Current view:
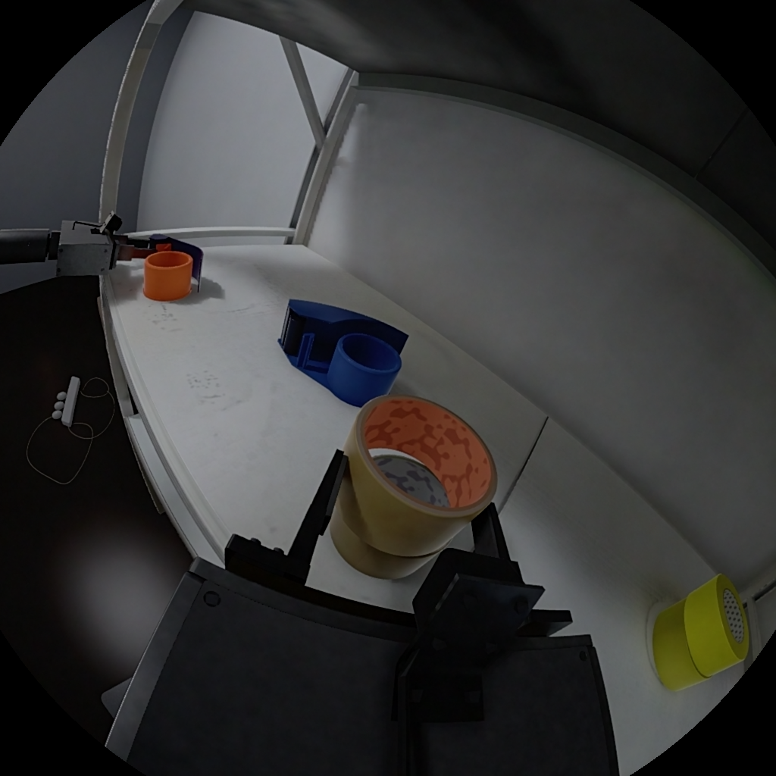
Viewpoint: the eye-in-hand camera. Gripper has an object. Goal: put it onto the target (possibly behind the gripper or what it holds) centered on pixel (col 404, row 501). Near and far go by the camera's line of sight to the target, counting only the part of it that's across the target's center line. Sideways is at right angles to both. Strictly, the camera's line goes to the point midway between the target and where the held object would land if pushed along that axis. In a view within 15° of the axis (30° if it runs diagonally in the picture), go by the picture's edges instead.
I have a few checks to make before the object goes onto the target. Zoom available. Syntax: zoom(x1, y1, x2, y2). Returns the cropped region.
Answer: zoom(230, 350, 530, 650)
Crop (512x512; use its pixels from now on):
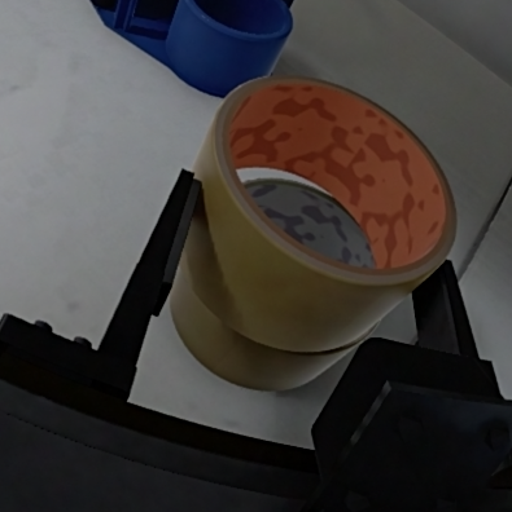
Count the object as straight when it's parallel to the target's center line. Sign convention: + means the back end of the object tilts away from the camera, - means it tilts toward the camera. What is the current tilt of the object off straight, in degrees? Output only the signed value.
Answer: +2
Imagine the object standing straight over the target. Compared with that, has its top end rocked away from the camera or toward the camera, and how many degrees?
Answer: Away from the camera, 2 degrees.
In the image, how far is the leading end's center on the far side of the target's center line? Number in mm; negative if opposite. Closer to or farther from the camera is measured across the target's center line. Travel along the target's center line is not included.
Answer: -10.7
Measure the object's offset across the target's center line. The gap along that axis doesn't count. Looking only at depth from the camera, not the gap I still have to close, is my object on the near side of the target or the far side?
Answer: It's on the near side.
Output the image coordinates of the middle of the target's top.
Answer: (298, 258)
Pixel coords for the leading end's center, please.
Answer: (286, 245)
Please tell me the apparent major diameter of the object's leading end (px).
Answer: 232
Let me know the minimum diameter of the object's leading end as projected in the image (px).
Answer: 176
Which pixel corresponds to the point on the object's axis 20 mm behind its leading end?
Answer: (308, 215)
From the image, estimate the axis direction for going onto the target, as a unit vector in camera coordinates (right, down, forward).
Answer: [-0.35, 0.75, 0.56]
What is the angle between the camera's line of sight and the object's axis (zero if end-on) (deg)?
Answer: 41
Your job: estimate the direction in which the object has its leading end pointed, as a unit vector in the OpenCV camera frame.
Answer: [-0.37, 0.75, 0.54]
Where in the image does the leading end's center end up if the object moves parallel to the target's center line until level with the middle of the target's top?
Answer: (272, 264)
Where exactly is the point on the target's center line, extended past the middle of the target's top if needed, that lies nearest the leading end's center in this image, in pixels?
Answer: (313, 239)
